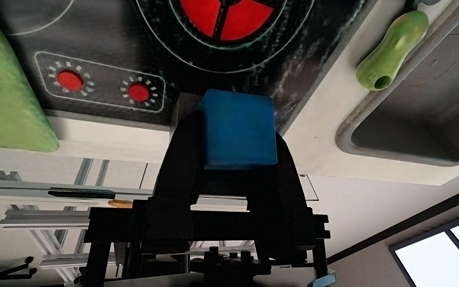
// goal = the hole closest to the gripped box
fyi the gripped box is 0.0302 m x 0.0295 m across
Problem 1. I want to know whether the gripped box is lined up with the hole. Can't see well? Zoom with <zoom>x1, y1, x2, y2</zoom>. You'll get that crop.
<zoom>160, 90, 280, 210</zoom>
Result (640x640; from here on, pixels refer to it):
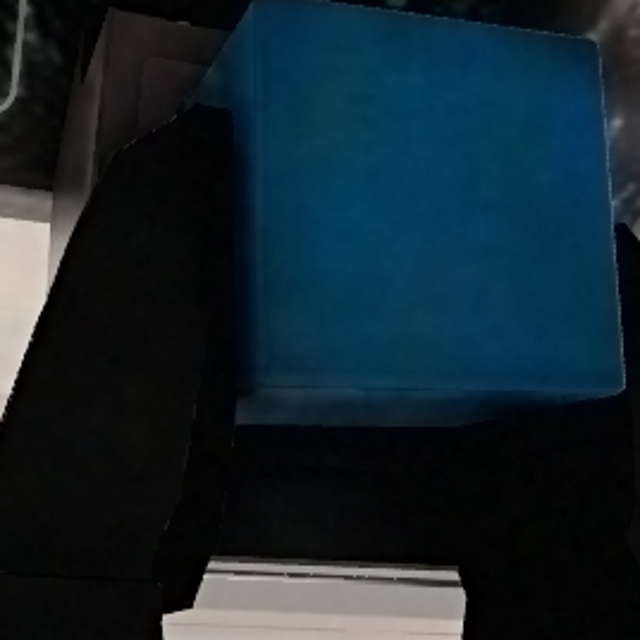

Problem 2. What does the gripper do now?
Roll the gripped box 4° clockwise, as seen from its tail end. Move the gripped box 1 mm right and 1 mm up in the image. Then push it straight in.

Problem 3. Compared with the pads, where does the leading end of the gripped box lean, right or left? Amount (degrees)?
0°

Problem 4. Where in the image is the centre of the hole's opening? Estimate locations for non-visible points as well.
(323, 271)

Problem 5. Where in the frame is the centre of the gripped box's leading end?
(320, 278)

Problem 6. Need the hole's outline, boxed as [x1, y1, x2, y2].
[149, 95, 471, 441]

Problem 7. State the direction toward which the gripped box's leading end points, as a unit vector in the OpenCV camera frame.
[-0.36, 0.20, 0.91]

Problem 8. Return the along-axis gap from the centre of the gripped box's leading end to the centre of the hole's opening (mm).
2

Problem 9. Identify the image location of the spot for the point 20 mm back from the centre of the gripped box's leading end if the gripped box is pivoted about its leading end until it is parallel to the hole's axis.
(396, 227)

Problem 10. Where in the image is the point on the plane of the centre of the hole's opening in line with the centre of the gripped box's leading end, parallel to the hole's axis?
(313, 283)
